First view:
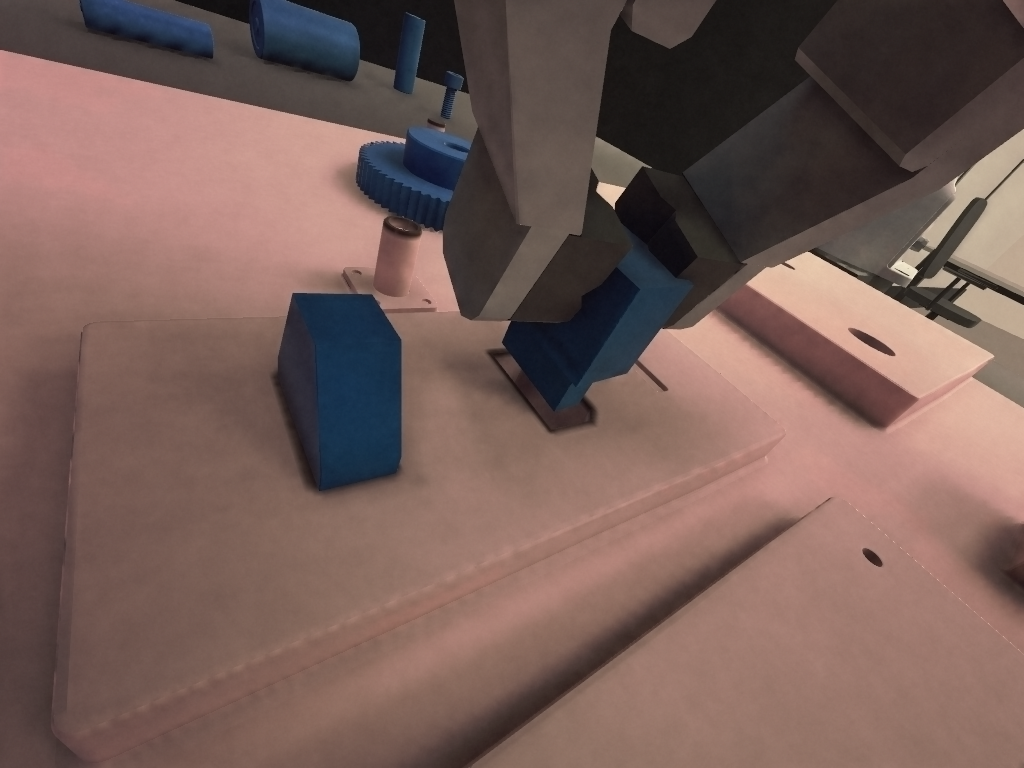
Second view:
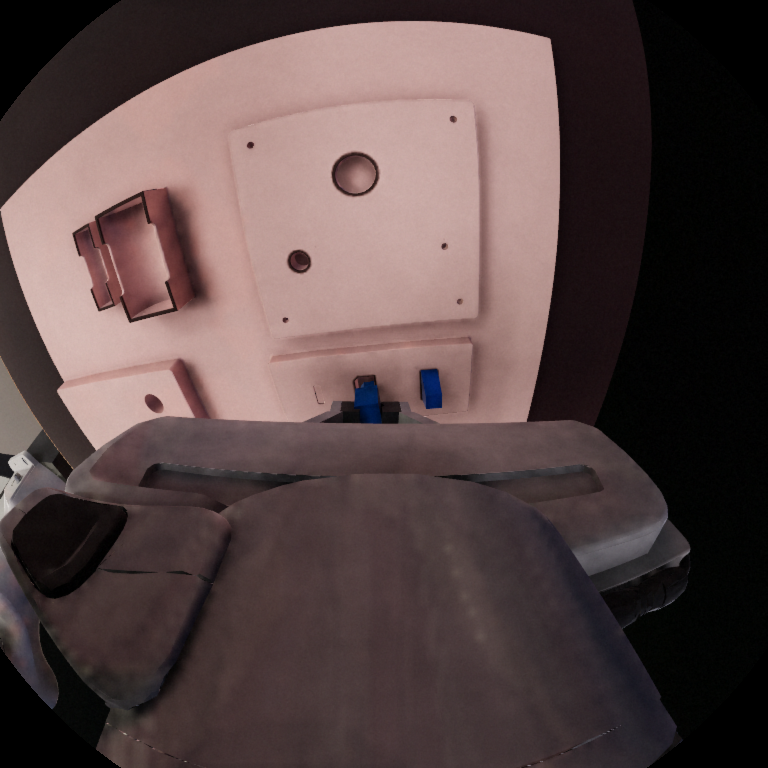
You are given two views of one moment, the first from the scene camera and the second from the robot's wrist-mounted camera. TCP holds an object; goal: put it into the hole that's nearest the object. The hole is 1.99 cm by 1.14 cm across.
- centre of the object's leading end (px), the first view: (543, 371)
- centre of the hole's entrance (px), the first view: (544, 384)
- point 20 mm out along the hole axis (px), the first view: (591, 290)
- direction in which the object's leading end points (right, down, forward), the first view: [-0.35, 0.67, 0.66]
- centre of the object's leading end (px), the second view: (369, 394)
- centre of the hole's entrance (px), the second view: (366, 390)
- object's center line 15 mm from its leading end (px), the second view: (370, 408)
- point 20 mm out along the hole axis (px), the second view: (365, 413)
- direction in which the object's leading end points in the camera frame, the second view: [-0.05, -0.50, 0.86]
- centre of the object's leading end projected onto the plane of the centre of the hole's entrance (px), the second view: (369, 390)
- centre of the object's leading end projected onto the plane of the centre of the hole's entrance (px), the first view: (535, 386)

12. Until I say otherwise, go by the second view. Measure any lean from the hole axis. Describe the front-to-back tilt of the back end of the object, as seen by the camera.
Leaning toward the camera

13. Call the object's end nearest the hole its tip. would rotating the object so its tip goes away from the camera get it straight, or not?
no

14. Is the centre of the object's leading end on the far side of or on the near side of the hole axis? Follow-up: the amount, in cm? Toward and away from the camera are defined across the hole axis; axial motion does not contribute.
near side, 0.05 cm

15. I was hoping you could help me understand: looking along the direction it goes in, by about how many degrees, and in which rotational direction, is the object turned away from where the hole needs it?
3° counterclockwise

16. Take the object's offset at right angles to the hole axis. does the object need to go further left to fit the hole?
yes

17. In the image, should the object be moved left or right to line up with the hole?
Left

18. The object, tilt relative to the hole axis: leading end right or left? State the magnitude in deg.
left, 1 degree

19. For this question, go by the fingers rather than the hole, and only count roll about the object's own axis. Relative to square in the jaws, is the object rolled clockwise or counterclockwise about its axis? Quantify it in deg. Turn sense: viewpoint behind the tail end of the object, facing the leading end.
counterclockwise, 11 degrees
